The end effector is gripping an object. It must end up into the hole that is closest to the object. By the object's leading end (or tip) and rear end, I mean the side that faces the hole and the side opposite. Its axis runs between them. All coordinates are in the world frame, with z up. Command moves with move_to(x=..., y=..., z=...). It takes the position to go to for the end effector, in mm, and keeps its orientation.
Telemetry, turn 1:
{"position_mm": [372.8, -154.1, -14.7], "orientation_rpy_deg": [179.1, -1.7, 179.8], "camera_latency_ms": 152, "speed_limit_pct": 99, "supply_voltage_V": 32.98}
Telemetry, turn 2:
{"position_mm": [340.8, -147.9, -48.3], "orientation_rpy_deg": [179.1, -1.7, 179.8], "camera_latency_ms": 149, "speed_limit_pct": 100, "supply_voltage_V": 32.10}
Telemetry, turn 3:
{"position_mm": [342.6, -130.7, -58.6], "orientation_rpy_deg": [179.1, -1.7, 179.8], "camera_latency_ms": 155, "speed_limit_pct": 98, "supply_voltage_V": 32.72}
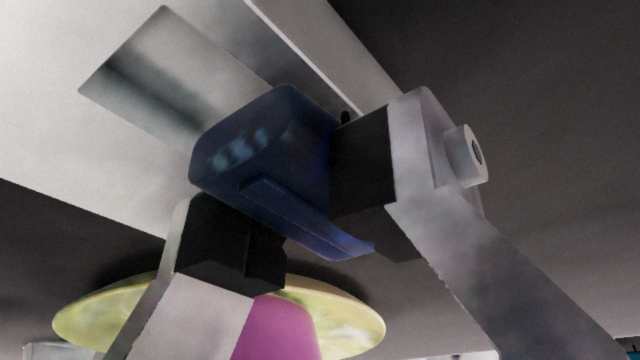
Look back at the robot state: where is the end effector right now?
[342.6, -130.7, -58.6]

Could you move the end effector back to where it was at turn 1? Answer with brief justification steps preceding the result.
Now at [342.6, -130.7, -58.6]
Move by [30.2, -23.4, 43.9]
x: 342.6 + 30.2 = 372.8
y: -130.7 - 23.4 = -154.1
z: -58.6 + 43.9 = -14.7
Answer: move_to(x=372.8, y=-154.1, z=-14.7)

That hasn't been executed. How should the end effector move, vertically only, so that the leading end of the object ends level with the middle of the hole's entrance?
move_to(x=342.6, y=-130.7, z=-61.1)
